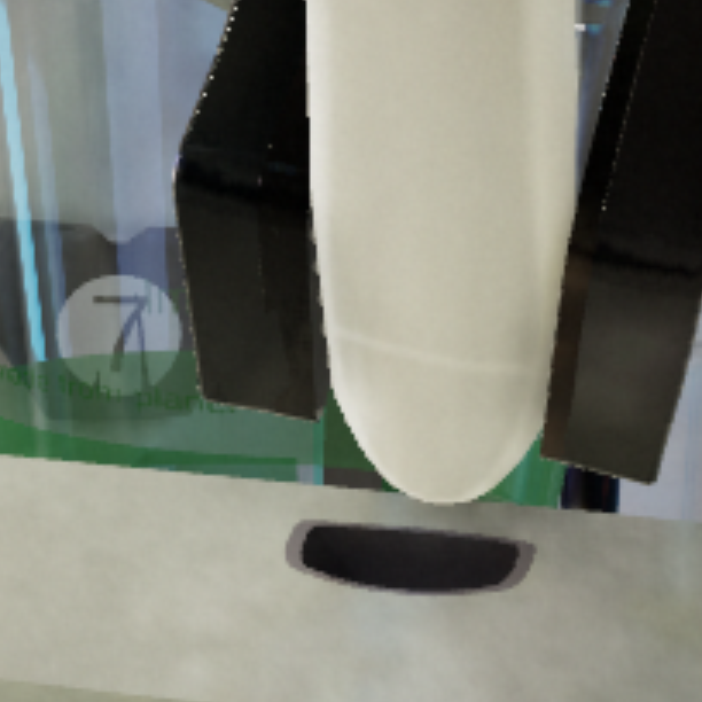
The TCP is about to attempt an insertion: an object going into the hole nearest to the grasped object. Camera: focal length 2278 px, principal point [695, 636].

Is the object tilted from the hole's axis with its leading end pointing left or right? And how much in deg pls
left, 14 degrees

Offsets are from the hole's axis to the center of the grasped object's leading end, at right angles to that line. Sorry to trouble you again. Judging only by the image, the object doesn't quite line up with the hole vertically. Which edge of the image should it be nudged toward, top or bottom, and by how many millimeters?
Bottom, 1 mm

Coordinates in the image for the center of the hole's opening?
[407, 560]

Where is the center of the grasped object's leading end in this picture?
[438, 492]

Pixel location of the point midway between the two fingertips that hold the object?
[429, 342]

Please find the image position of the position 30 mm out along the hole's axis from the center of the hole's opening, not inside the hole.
[263, 351]

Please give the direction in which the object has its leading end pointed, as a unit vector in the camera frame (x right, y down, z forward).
[-0.11, 0.34, 0.94]

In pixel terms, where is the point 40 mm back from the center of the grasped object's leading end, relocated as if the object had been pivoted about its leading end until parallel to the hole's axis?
[226, 146]

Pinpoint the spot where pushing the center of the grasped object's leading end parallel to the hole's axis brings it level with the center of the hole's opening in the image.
[468, 542]

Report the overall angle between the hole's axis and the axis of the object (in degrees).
14 degrees
